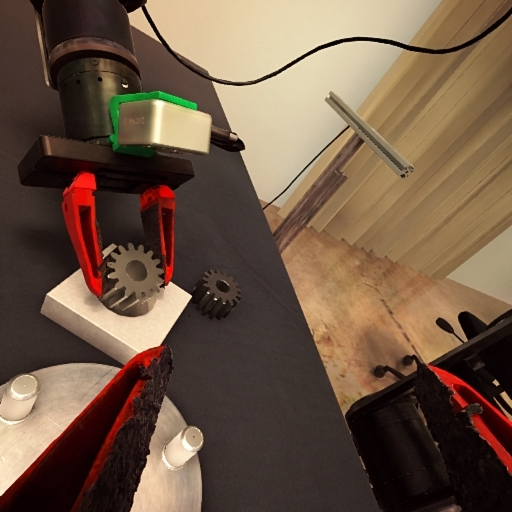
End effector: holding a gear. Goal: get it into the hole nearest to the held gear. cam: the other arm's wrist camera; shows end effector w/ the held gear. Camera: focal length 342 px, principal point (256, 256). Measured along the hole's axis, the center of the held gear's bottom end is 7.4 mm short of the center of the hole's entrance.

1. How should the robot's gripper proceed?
Tilt the gear's back end 13° to the left and 15° away from the viewer, pivoting on its leading end. Shift the gear 7.3 mm to the right. Then guide it straight in.
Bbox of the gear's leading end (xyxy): [91, 256, 147, 310]
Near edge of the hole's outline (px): (116, 314)
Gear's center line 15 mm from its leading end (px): (130, 275)
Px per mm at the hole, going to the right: 1.4
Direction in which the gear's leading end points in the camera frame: [-0.69, 0.38, 0.62]
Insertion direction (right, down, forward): [-0.54, 0.67, 0.51]
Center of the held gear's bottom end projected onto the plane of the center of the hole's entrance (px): (117, 288)
